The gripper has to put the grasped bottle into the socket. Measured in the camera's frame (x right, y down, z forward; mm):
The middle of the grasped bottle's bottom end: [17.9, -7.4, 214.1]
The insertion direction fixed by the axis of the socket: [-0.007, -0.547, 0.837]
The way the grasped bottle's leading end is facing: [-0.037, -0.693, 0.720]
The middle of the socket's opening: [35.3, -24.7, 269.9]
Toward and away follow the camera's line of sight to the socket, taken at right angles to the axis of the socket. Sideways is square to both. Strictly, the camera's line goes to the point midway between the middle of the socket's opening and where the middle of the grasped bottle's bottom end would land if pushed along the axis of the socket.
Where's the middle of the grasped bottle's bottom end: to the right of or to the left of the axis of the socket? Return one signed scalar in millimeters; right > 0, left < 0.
-13.6
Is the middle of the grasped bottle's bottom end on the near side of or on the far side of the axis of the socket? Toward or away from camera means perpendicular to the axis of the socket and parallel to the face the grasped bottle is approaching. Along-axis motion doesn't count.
Near side
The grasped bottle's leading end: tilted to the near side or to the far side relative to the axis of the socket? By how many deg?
11° to the near side
